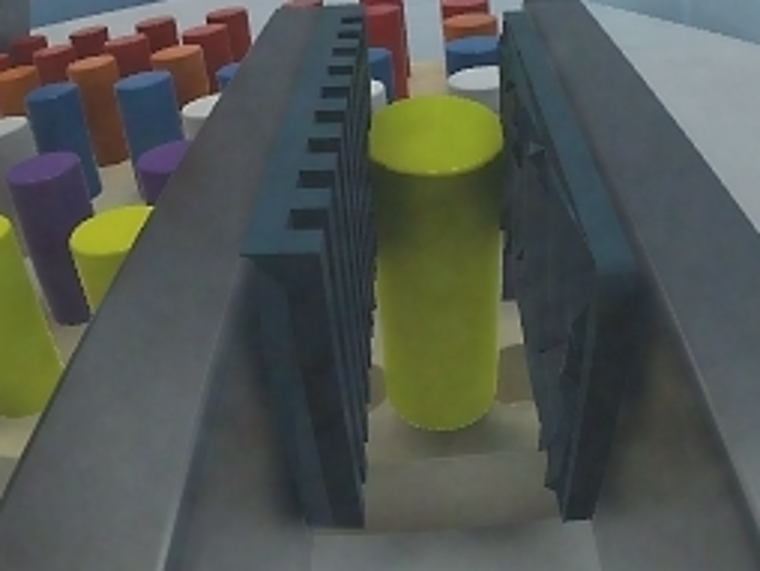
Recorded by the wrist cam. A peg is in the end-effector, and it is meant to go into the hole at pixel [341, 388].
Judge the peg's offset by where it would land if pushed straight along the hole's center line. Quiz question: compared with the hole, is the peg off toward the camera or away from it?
Toward it
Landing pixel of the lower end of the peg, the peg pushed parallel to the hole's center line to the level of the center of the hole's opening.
[445, 417]
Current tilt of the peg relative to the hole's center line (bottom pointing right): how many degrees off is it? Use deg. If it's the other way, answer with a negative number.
-2.1
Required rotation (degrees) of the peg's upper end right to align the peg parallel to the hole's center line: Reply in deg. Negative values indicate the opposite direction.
-2.1
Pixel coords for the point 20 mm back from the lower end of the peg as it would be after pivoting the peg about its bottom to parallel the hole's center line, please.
[425, 259]
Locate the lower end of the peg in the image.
[441, 387]
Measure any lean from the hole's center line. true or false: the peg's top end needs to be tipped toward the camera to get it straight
false
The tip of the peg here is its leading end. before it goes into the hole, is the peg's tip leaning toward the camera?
no
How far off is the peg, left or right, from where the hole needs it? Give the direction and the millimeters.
13.6 mm right
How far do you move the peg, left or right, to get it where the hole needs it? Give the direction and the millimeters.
13.6 mm left
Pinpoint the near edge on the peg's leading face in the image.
[451, 431]
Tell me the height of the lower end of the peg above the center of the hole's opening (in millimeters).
5.4
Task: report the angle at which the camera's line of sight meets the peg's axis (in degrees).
37.5
